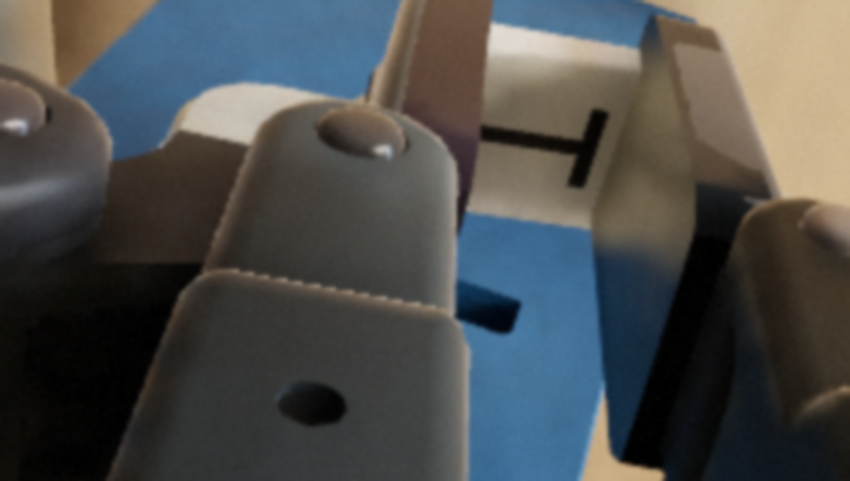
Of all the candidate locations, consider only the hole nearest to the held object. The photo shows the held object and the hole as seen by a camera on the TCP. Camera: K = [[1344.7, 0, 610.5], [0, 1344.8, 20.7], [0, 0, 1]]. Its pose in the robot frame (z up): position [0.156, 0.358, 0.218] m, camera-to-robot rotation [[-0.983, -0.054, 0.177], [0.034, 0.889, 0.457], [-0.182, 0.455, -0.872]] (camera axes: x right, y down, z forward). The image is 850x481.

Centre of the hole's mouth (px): [423, 286]
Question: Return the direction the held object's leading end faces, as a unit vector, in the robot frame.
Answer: [0.31, 0.95, 0.00]
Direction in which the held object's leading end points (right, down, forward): [-0.27, 0.83, 0.49]
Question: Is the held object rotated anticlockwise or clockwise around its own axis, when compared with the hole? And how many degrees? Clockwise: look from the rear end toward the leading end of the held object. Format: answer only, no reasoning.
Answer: Anticlockwise, 17 deg
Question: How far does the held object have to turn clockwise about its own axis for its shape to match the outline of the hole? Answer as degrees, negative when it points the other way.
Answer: 17
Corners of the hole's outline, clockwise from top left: [341, 237], [522, 302], [509, 337], [321, 270]
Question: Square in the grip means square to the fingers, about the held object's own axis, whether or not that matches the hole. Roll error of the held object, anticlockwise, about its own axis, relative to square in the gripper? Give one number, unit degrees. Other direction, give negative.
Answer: 7
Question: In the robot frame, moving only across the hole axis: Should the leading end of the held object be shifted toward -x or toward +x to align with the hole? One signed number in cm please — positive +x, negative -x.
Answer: 0.6
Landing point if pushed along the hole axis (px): [470, 328]
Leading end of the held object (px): [510, 208]
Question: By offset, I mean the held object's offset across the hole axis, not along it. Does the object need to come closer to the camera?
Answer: No.
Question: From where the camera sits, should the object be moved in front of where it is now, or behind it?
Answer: behind
